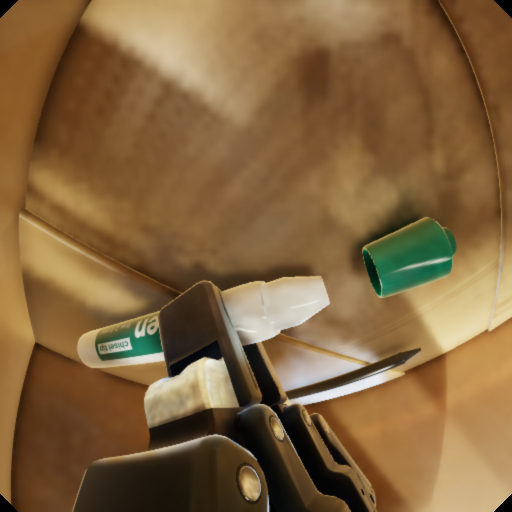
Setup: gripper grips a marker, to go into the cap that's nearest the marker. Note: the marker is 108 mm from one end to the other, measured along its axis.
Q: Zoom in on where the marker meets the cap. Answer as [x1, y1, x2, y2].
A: [210, 160, 470, 420]
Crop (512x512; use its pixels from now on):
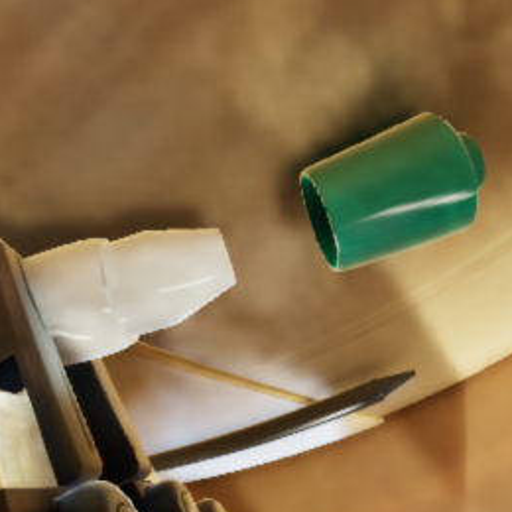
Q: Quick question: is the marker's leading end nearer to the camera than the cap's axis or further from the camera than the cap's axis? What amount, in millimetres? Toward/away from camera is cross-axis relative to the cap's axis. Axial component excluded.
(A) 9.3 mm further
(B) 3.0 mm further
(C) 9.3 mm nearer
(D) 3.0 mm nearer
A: D
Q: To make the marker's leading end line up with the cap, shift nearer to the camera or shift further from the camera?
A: Further
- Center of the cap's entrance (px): (319, 221)
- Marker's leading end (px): (227, 255)
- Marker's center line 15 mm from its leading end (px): (130, 287)
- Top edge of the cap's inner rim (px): (302, 175)
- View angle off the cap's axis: 79.0°
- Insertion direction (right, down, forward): [0.91, -0.33, -0.24]
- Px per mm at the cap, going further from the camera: 1.3
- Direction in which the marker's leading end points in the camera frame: [0.91, -0.33, -0.24]
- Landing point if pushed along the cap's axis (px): (323, 221)
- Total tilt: 0.1°
